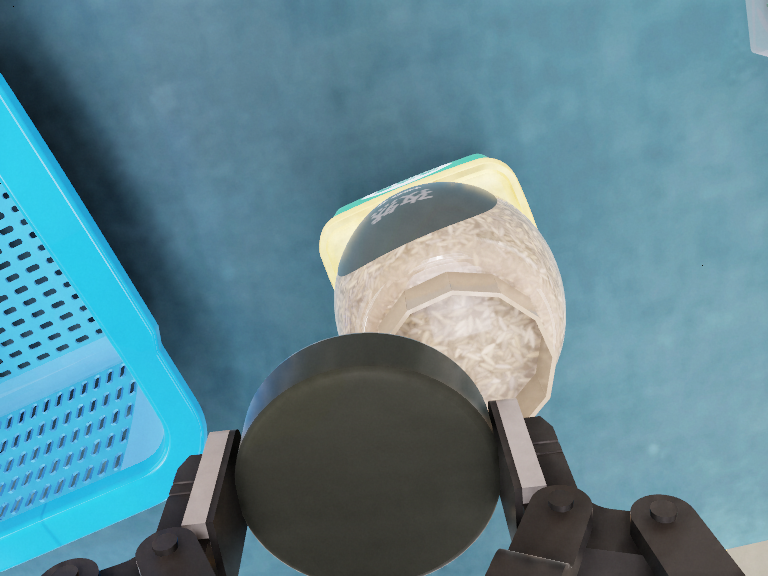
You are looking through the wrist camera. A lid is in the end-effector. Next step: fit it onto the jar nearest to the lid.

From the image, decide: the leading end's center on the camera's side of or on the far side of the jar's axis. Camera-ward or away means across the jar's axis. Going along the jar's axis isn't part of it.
camera's side
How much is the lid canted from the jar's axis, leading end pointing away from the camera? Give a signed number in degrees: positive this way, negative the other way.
-1
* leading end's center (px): [367, 439]
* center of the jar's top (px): [466, 373]
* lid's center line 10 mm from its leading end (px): [368, 462]
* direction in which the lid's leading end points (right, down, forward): [-0.03, -0.40, 0.91]
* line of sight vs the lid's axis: 34 degrees
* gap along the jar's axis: 44.2 mm
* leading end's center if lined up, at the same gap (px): [488, 454]
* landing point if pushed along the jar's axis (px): [365, 359]
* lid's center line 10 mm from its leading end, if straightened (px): [368, 461]
